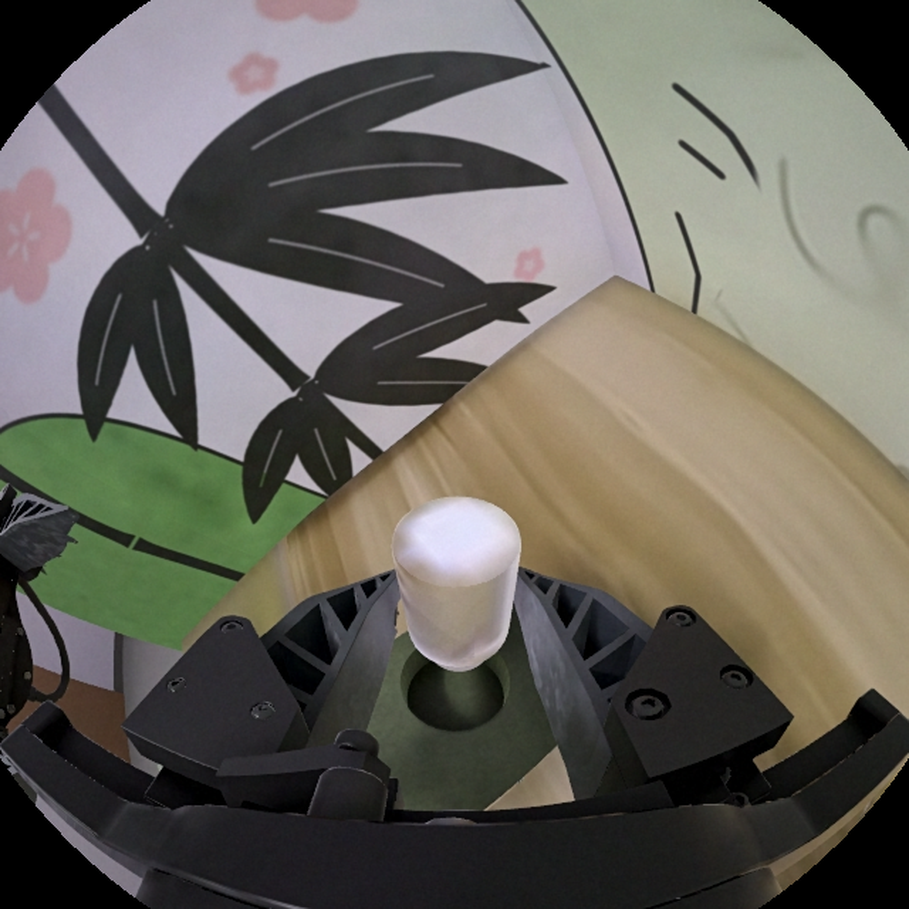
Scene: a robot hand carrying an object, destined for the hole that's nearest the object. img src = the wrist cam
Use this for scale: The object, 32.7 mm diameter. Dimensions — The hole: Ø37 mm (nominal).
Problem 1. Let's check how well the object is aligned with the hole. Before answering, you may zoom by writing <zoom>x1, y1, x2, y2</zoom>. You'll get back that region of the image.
<zoom>370, 480, 650, 760</zoom>
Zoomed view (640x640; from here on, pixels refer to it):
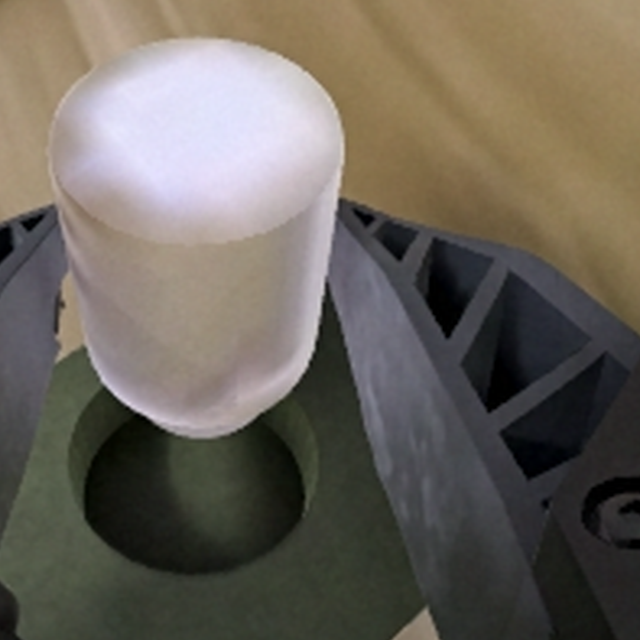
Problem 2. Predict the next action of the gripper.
Tilt the object's tail end 4° nearer to the camera, pivoting on its leading end. Shift the object 2 mm to the left and 14 mm nearer to the camera. Then guide it straight in.
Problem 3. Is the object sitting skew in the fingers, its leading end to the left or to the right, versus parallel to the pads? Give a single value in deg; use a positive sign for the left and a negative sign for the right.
0
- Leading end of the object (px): [202, 376]
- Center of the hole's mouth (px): [192, 458]
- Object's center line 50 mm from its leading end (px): [196, 161]
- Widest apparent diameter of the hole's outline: 250 px
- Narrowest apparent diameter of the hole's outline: 221 px
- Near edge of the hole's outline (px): [194, 574]
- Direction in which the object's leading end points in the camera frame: [0.02, 0.85, 0.53]
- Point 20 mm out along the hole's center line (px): [191, 408]
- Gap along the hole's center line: 1 mm
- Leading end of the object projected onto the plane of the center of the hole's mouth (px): [202, 378]
